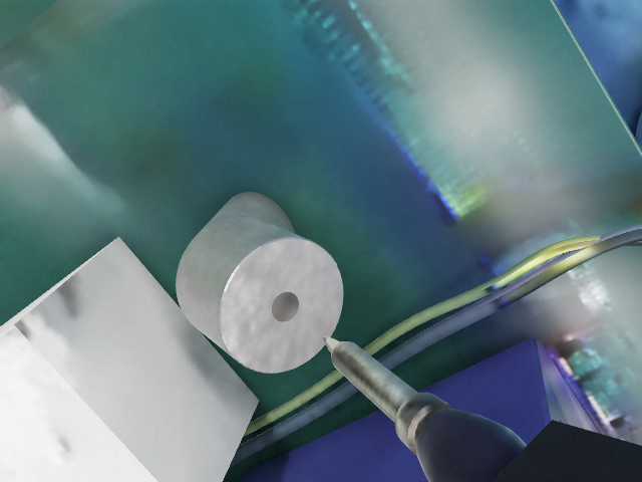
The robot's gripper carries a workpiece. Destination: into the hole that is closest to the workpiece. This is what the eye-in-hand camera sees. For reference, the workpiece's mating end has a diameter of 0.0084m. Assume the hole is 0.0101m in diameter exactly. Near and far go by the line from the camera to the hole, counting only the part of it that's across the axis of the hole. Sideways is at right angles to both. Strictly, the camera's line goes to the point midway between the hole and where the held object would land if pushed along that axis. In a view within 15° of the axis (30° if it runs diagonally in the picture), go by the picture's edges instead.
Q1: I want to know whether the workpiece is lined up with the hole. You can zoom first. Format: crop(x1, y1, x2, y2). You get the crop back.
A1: crop(200, 250, 400, 450)
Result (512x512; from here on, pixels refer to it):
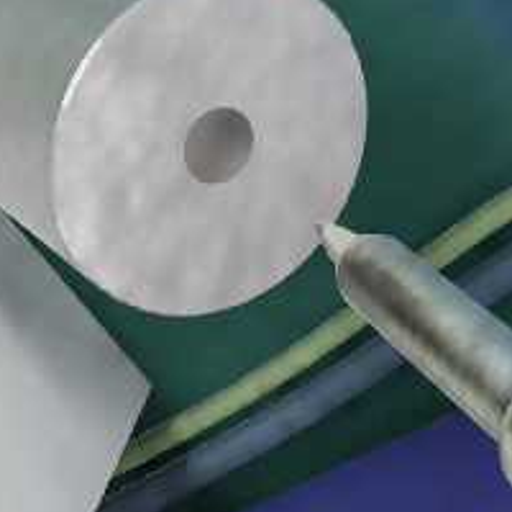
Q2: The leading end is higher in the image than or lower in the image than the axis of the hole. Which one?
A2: lower
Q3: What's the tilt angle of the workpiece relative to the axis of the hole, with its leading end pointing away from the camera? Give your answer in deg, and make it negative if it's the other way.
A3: 11
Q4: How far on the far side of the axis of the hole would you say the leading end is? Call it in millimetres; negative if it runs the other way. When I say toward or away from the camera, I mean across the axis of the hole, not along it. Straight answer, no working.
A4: -0.5
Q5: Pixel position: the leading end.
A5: x=316, y=223
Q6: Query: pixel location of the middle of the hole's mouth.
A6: x=218, y=145
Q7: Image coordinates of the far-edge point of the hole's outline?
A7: x=246, y=162
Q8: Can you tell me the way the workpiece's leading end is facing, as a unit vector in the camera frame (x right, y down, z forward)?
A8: [-0.36, -0.18, 0.92]
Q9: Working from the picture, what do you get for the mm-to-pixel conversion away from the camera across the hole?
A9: 6.5
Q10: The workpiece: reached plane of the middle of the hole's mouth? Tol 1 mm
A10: no
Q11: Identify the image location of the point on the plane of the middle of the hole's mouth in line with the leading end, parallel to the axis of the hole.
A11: x=207, y=156
